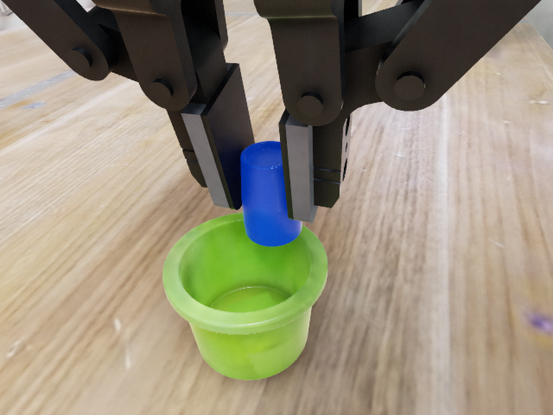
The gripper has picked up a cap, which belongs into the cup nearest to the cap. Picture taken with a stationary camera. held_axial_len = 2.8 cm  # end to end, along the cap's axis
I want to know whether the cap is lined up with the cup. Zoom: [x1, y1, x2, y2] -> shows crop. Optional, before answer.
[110, 100, 400, 390]
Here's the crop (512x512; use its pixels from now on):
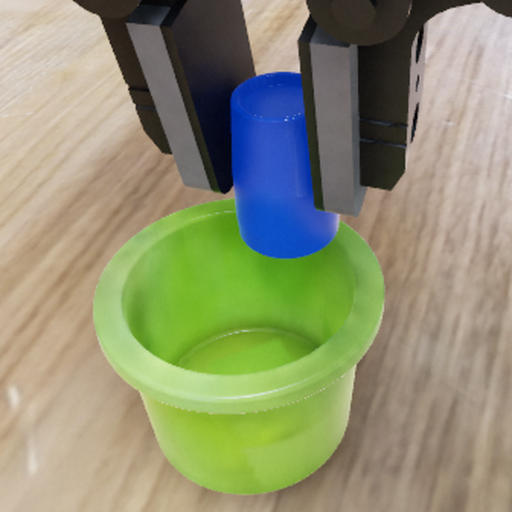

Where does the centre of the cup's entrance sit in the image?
(239, 280)

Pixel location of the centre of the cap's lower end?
(289, 225)

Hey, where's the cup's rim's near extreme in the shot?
(241, 372)

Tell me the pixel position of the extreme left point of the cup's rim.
(121, 290)

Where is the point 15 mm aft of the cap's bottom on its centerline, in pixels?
(283, 159)

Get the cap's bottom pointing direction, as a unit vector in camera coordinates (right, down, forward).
[0.05, 0.79, 0.62]

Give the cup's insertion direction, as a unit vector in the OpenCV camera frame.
[0.03, 0.82, 0.58]

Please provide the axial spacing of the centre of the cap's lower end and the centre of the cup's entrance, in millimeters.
5.1

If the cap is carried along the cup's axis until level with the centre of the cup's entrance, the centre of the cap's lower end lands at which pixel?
(290, 246)

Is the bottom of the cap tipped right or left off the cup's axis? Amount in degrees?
1.5° right

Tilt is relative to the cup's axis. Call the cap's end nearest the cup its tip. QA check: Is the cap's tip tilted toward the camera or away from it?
The tip is tilted 2.6° away from the camera.

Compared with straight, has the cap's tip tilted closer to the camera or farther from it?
Farther from the camera.

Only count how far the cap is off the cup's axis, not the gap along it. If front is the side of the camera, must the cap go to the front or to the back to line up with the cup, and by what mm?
To the front, 8.5 mm.

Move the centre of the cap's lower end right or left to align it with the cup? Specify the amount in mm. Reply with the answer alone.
9.7 mm left

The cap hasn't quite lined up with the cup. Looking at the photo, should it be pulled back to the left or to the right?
It should be pulled back to the left.
